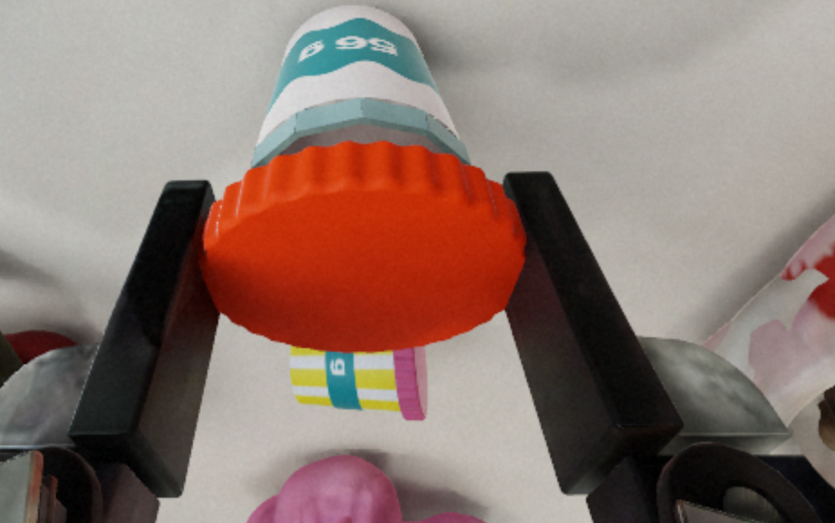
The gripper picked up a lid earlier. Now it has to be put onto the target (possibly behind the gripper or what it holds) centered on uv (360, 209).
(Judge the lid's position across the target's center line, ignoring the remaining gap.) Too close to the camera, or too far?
Too close.

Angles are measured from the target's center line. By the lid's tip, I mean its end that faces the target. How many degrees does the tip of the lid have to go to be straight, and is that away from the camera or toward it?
4.7°, away from the camera
